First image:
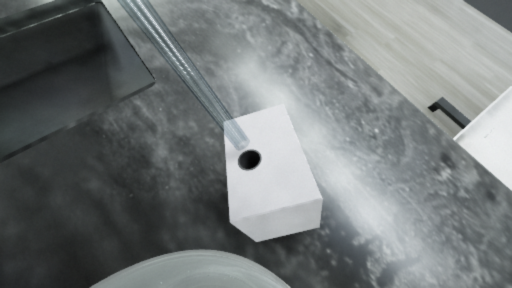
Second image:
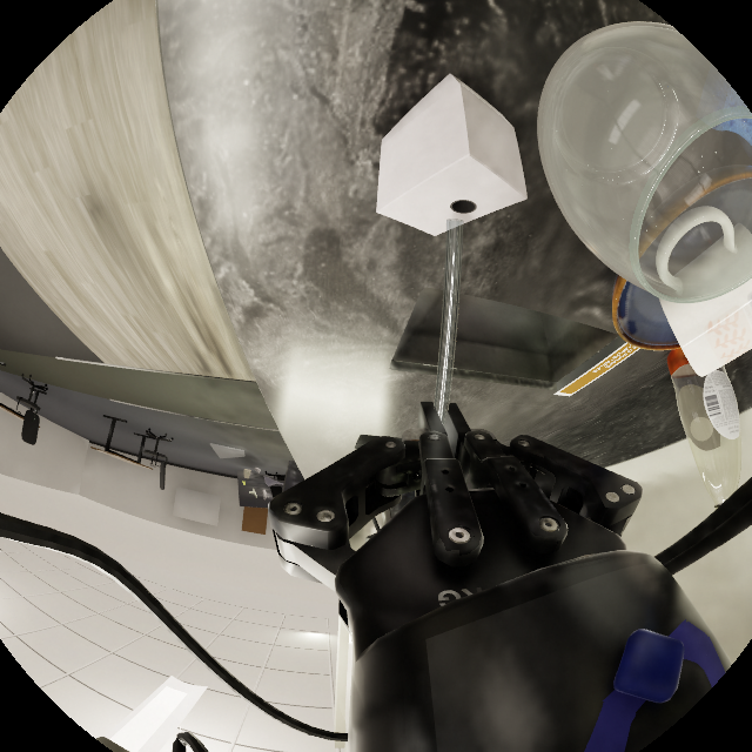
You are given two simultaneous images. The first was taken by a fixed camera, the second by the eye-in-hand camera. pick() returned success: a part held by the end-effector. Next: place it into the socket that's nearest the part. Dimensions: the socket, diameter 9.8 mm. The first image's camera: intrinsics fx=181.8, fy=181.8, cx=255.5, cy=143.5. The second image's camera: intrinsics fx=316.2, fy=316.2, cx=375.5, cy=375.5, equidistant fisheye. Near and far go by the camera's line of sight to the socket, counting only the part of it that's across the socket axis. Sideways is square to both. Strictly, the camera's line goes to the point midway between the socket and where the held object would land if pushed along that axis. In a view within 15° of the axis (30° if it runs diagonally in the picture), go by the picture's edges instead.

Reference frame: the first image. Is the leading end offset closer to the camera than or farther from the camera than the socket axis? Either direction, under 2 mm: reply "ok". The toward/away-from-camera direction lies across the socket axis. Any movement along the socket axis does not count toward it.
Farther

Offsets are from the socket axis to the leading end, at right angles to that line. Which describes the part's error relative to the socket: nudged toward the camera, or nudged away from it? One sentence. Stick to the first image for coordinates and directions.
It's nudged away from the camera.

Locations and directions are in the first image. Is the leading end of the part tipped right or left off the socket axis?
Right

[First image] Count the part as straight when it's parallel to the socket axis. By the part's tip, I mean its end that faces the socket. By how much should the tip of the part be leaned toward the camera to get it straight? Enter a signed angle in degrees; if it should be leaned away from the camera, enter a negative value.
-21°

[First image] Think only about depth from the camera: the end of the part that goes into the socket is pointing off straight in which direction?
Toward the camera

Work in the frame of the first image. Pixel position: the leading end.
(243, 145)

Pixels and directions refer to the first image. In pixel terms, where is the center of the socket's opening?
(249, 159)

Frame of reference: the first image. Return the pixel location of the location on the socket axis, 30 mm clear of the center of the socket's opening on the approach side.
(225, 112)

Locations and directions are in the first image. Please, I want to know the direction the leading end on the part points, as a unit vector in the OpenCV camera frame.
[0.50, 0.71, 0.49]

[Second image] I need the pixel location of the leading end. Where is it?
(455, 219)

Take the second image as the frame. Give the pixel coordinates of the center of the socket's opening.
(463, 206)

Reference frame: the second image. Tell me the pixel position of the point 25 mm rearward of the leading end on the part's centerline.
(452, 275)

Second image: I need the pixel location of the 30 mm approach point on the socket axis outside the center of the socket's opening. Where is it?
(465, 270)

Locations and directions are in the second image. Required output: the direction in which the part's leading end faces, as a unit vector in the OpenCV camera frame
[0.02, -0.93, -0.37]

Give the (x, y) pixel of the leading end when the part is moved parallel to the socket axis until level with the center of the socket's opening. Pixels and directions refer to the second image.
(454, 212)

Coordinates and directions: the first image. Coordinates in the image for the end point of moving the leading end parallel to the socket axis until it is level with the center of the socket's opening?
(245, 149)

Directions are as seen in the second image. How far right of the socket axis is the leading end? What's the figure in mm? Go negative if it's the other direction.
-3.9

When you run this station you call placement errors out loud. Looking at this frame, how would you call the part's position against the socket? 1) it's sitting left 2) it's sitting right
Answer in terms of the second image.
1

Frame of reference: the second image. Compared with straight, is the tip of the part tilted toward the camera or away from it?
The tip is tilted 23° toward the camera.

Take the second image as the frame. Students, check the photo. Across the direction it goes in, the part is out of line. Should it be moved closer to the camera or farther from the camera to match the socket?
Closer

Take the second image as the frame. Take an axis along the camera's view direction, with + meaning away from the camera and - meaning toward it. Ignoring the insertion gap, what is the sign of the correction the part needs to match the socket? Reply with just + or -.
-
